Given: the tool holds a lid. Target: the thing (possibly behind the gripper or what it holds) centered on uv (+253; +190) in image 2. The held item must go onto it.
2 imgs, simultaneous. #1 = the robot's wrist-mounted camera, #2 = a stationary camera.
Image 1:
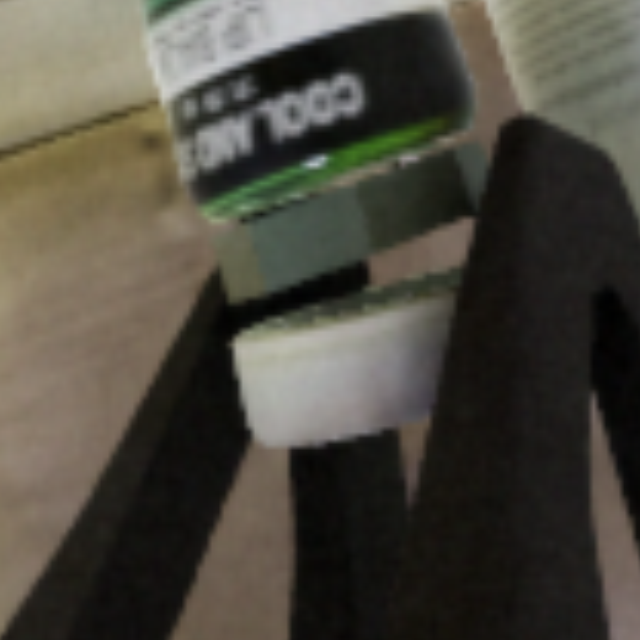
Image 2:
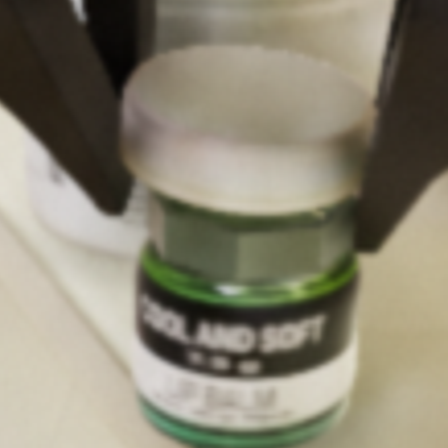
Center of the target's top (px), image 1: (368, 250)
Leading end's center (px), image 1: (400, 289)
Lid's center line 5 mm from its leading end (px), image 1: (413, 344)
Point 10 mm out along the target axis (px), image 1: (402, 358)
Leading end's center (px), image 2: (246, 155)
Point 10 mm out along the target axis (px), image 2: (257, 117)
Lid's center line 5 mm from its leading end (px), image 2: (250, 120)
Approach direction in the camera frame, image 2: [-0.08, 0.95, 0.30]
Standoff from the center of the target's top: 4.3 mm
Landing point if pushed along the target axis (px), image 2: (245, 186)
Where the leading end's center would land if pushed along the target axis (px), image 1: (386, 243)
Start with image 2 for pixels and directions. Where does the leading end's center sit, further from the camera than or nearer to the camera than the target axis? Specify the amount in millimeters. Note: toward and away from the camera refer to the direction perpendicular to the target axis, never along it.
1.4 mm further
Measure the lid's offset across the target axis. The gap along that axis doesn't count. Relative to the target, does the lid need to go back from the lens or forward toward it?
Forward toward the lens, 1.4 mm.
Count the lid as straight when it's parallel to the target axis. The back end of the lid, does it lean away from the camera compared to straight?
No
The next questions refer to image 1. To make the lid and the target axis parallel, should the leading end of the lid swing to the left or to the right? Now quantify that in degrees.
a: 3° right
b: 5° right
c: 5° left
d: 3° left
c
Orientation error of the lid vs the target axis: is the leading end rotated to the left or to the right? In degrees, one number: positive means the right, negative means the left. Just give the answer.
+5
